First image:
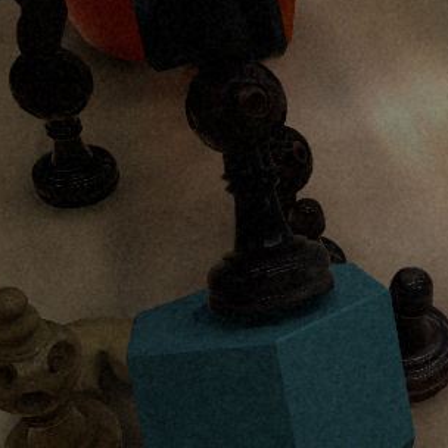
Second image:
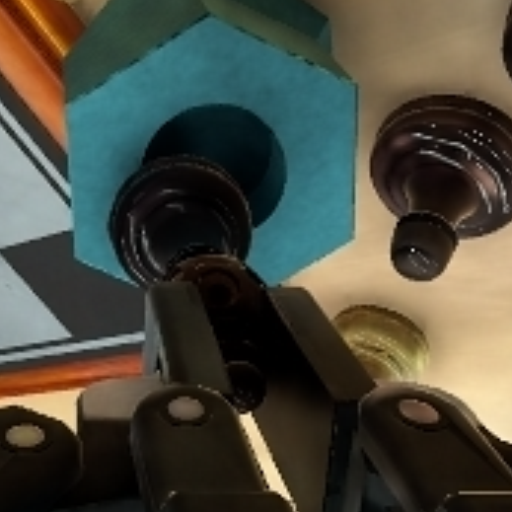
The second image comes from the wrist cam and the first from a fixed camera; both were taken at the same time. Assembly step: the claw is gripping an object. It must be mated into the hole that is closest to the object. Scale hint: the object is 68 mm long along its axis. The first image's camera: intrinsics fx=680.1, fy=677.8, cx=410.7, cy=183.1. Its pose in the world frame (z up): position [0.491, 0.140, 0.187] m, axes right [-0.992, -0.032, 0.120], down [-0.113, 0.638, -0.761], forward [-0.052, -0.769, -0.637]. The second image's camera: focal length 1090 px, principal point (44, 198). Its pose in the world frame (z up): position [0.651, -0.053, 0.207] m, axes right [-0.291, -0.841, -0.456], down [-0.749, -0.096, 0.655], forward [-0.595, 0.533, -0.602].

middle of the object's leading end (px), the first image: (274, 297)
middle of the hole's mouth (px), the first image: (256, 301)
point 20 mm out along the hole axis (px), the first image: (240, 220)
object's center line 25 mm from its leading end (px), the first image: (252, 188)
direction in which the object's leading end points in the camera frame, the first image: [0.17, 0.98, 0.10]
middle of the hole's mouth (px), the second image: (212, 175)
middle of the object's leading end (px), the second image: (177, 221)
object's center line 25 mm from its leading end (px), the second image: (195, 274)
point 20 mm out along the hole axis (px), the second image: (227, 214)
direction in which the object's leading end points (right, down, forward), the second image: [-0.01, -0.36, 0.93]
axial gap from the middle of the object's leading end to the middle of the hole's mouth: 2.7 mm
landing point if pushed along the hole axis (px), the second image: (175, 216)
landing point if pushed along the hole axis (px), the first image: (276, 308)
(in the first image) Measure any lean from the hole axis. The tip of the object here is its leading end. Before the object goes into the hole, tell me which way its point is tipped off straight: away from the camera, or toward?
Toward
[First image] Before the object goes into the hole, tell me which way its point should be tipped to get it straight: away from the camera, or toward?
Away
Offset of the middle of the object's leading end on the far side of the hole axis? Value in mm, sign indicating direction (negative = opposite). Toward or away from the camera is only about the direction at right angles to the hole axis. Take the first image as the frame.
-10.3
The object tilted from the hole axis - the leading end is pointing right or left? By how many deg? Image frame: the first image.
0°
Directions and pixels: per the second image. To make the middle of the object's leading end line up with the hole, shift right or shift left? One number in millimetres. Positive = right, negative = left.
9.4
